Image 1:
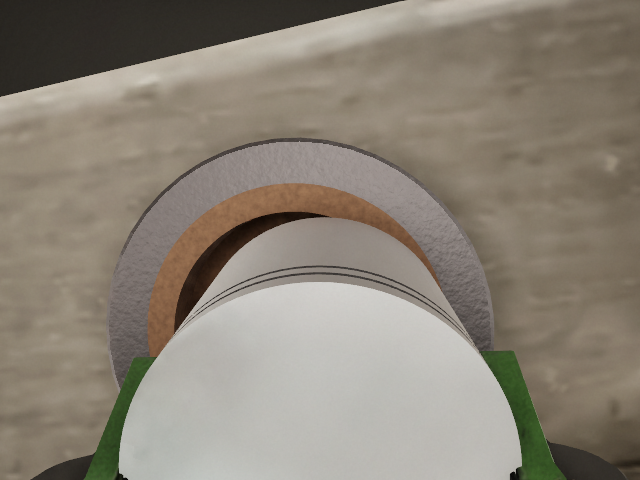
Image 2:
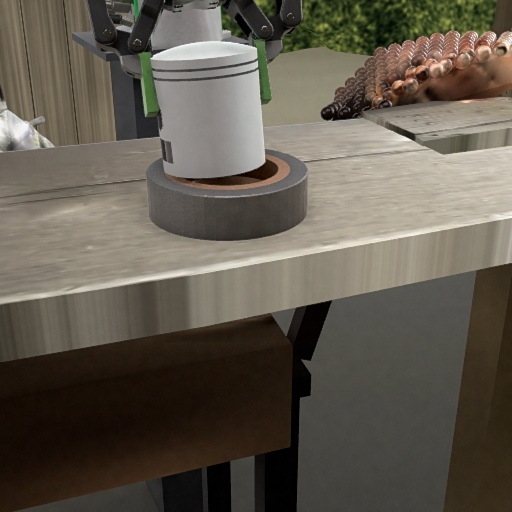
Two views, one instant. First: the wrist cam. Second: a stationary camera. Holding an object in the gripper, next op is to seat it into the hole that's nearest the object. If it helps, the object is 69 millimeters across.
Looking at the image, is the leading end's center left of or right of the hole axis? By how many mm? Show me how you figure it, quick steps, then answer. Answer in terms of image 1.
Leading end at [324, 340], hole at [295, 335]
Gap along the axis ≈ 3.5 mm
Pushed straight in, it lands at [325, 337]
Its miss has a component of 30.3 px right
Scale that way ≈ 3.53 px/mm
Offset = 30.3 / 3.53 = 8.6 mm
Final answer: right, 8.6 mm
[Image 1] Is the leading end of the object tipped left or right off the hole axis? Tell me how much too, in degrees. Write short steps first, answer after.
Leading end at [324, 340]
50 mm back along its center line: [321, 418]
If it were straight, that would be at [305, 400]
The difference has a component of 16.0 px right
At about 4.86 px/mm, that's 16.0 / 4.86 = 3.3 mm
Its rear end leans asin(3.3 / 50) = 4° that way, so its leading end points left
Final answer: left, 4°
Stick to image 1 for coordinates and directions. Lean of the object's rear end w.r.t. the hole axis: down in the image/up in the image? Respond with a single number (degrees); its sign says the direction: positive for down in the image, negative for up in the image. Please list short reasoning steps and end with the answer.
Leading end at [324, 340]
50 mm back along its center line: [321, 418]
If it were straight, that would be at [305, 400]
The difference has a component of 17.6 px down in the image
At about 4.73 px/mm, that's 17.6 / 4.73 = 3.7 mm
Its rear end leans asin(3.7 / 50) = 4° that way, so its leading end points up in the image
Final answer: 4
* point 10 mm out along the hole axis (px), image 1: [291, 344]
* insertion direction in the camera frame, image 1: [0.08, -0.10, 0.99]
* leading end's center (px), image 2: [214, 164]
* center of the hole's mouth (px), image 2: [227, 168]
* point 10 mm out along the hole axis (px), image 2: [227, 154]
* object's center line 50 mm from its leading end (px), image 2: [207, 90]
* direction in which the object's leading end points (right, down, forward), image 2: [0.08, 0.93, 0.36]
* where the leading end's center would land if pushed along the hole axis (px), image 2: [214, 169]
